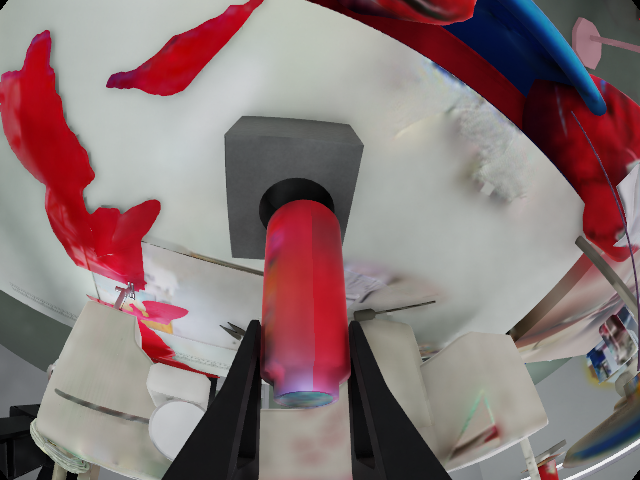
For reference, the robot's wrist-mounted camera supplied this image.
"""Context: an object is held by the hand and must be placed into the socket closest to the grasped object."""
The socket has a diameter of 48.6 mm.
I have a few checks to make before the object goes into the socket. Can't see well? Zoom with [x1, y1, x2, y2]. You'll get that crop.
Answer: [160, 80, 520, 440]
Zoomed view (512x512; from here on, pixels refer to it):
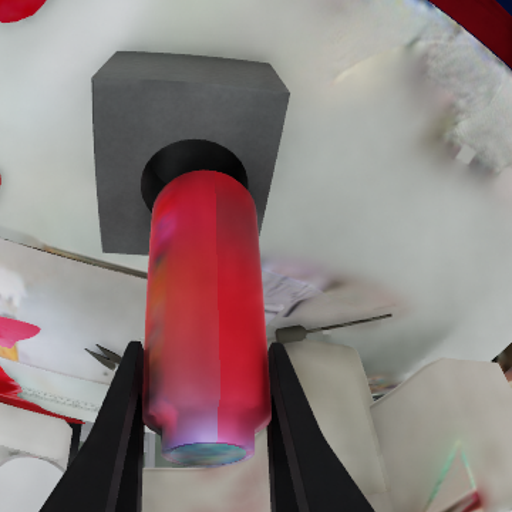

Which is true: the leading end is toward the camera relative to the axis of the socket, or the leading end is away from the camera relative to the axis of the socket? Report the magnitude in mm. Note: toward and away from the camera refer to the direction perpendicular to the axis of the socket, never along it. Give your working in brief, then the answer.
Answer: Leading end at (204, 212), socket at (194, 188)
Gap along the axis ≈ 3.2 mm
Pushed straight in, it lands at (204, 208)
Its miss has a component of 19.8 px away from the camera
Scale that way ≈ 1.82 px/mm
Offset = 19.8 / 1.82 = 10.9 mm
Answer: away, 10.9 mm

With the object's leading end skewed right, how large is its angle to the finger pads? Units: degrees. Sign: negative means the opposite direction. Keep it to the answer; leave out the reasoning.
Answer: -1

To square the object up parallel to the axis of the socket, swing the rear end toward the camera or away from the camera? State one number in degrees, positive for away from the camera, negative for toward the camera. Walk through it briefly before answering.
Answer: Leading end at (204, 212)
50 mm back along its center line: (204, 293)
If it were straight, that would be at (206, 292)
The difference has a component of 0.5 px away from the camera
At about 1.86 px/mm, that's 0.5 / 1.86 = 0.3 mm
Its rear end leans asin(0.3 / 50) = 0° that way
Answer: 0

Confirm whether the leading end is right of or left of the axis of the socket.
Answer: right

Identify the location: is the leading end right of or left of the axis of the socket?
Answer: right

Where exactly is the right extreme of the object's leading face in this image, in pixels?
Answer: (253, 212)

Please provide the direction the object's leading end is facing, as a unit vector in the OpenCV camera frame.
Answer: [-0.05, -0.62, 0.78]
